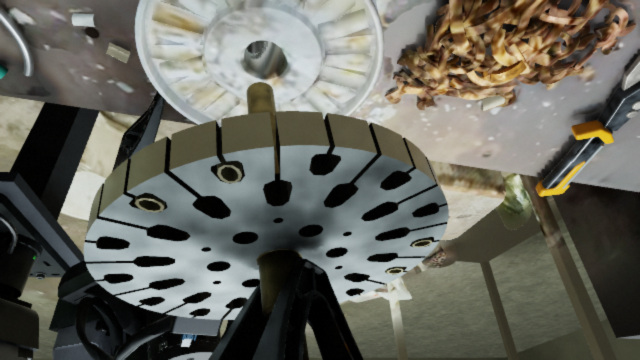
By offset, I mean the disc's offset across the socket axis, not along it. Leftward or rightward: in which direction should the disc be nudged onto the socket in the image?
Rightward
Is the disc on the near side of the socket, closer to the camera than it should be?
Yes
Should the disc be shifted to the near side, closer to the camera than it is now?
No
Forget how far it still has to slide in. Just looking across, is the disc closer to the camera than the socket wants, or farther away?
closer
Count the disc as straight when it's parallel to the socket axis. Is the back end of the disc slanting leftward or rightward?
It slants rightward.
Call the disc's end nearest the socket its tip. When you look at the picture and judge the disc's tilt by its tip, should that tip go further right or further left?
The tip should go further right.
